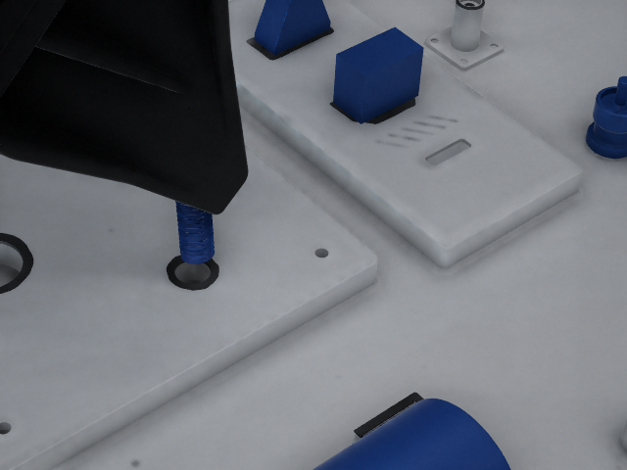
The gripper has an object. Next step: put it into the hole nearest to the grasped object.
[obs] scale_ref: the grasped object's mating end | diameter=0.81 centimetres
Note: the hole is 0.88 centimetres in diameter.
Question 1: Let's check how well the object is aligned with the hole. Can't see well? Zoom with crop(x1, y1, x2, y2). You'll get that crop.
crop(110, 190, 260, 340)
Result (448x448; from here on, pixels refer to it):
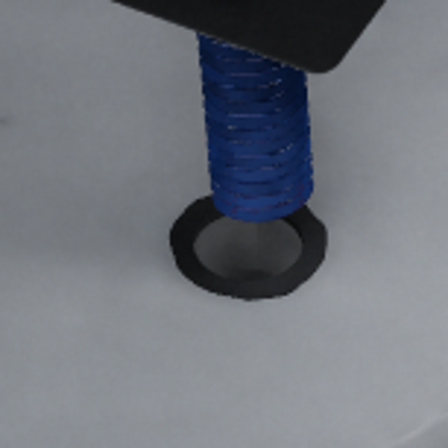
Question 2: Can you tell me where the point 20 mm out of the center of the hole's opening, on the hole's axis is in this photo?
x=246, y=58
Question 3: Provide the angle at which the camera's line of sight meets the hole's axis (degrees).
45.3°
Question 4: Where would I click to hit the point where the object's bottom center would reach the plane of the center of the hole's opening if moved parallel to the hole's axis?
x=263, y=280
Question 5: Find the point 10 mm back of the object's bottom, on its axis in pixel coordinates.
x=255, y=88
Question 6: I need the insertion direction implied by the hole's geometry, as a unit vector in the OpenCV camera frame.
[-0.04, 0.73, 0.69]
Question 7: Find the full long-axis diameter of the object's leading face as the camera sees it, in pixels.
104 px
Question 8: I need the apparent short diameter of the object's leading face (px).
62 px
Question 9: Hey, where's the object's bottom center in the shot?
x=262, y=191
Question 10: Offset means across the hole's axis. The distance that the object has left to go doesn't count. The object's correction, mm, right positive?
-1.2 mm
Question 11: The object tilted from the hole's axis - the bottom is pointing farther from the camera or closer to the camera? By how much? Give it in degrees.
Closer, 7.1°
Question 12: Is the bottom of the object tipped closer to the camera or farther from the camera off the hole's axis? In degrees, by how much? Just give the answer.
Closer, 7.1°
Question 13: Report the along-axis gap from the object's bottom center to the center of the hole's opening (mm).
9.9 mm
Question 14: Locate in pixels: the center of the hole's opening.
x=248, y=242
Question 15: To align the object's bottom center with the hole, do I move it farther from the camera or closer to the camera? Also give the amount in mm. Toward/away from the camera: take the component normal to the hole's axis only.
Farther, 4.4 mm
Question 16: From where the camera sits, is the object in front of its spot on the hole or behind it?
in front
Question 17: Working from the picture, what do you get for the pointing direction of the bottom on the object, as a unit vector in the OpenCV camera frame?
[0.01, 0.81, 0.59]
